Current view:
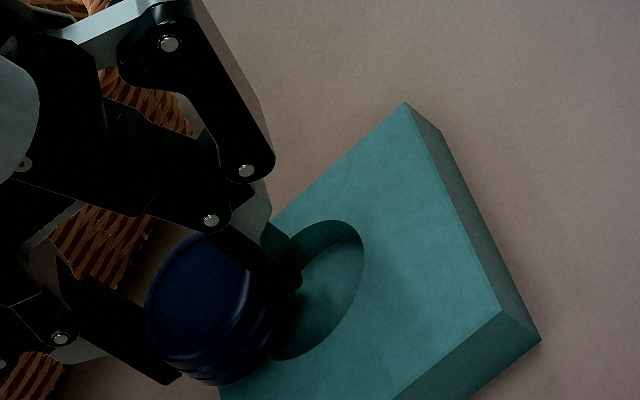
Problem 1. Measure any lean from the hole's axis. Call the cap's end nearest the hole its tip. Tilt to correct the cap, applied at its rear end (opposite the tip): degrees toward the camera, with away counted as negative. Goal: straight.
-6°
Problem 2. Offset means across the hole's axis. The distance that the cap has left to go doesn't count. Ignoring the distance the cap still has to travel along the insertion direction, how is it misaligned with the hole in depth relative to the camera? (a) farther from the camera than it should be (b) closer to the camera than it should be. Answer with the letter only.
a
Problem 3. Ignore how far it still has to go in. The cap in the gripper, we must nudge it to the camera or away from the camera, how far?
To the camera, 15 mm.
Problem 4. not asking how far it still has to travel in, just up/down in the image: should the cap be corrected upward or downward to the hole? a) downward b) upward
b
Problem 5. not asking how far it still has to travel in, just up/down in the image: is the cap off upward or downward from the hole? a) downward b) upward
a
